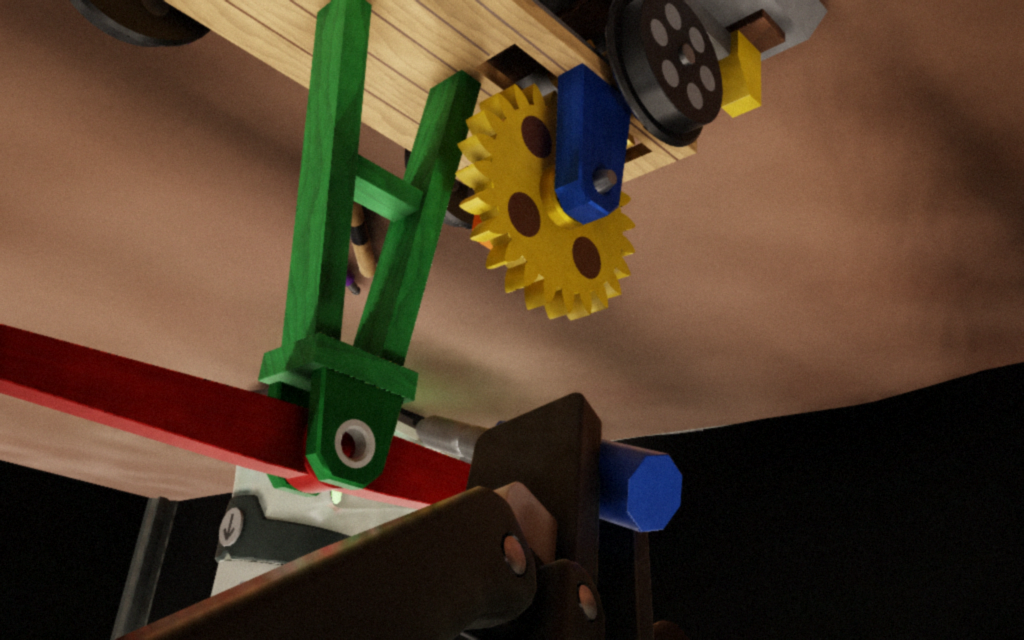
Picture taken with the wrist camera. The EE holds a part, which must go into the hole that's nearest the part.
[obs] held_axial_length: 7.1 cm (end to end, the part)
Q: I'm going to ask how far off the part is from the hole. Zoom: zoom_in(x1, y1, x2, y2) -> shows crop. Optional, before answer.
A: zoom_in(270, 300, 510, 540)
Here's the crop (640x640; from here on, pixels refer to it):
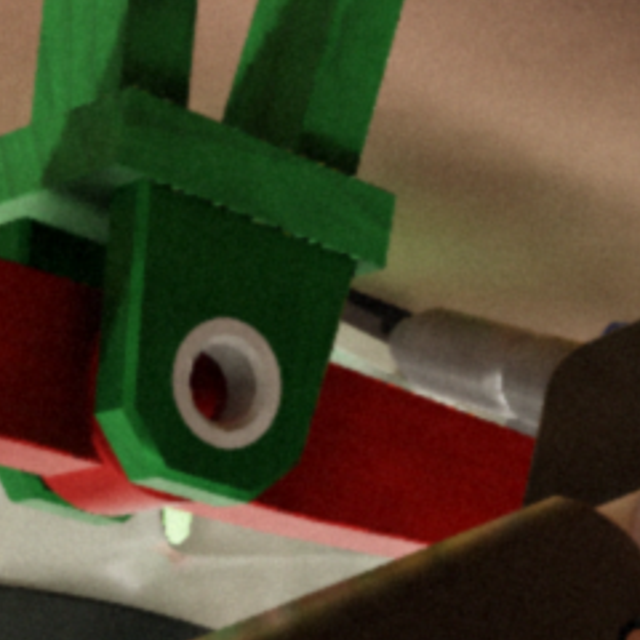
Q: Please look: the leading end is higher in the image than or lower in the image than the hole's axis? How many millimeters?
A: lower, 0.1 mm
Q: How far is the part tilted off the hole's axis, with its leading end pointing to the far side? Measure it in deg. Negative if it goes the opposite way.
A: 12
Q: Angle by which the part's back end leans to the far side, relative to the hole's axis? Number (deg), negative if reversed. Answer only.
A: -12
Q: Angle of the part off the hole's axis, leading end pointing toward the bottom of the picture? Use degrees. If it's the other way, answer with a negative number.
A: -14
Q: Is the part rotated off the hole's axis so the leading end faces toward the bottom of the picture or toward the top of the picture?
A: up
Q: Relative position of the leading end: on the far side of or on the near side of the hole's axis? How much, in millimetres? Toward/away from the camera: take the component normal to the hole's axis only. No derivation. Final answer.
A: near side, 2.3 mm
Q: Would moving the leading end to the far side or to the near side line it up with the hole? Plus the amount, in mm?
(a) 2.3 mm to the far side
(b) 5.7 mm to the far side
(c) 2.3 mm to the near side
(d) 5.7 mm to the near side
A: a
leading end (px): [411, 343]
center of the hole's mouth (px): [226, 383]
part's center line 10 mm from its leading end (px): [475, 361]
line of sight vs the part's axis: 32°
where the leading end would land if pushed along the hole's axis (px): [206, 388]
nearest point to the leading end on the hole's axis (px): [431, 337]
